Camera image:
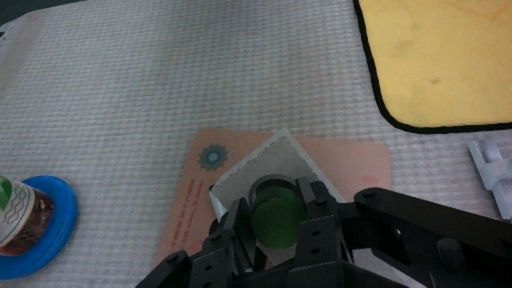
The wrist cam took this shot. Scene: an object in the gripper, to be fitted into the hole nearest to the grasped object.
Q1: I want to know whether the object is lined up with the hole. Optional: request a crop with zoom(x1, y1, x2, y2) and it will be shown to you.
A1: zoom(230, 150, 330, 250)
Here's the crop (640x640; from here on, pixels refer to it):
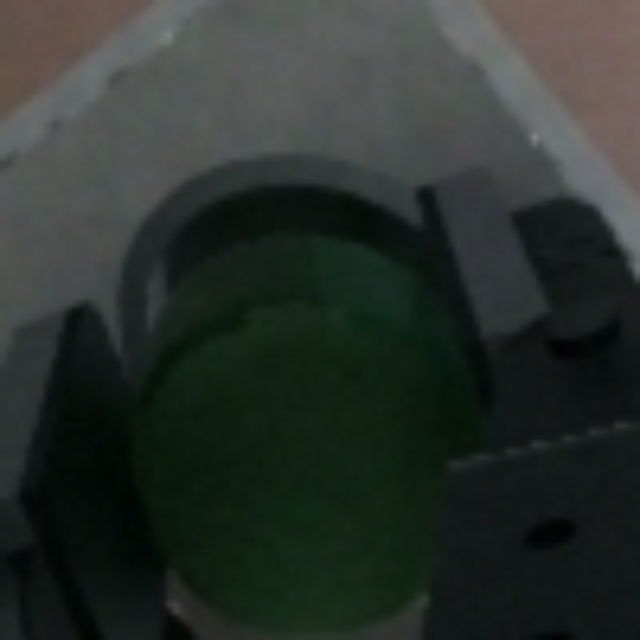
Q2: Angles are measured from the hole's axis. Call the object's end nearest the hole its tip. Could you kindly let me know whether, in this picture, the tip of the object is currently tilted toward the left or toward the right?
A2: The tip is tilted toward the left.
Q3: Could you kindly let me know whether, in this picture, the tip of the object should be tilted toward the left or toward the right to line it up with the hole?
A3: The tip should be tilted toward the right.
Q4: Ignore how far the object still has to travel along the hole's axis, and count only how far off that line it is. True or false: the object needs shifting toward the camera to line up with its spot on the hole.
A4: True
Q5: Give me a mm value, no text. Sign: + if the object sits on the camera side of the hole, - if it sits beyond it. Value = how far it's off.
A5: -1.7
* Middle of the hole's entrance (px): (304, 334)
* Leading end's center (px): (302, 386)
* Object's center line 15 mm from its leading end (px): (306, 459)
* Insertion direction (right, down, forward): [0.13, -0.23, 0.96]
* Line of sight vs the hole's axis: 25°
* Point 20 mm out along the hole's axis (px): (290, 435)
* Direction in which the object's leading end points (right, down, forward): [0.05, -0.18, 0.98]
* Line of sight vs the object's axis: 23°
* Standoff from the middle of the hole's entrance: 7.2 mm
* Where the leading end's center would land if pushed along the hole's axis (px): (306, 351)
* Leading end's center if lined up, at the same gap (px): (300, 368)
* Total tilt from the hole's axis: 6°
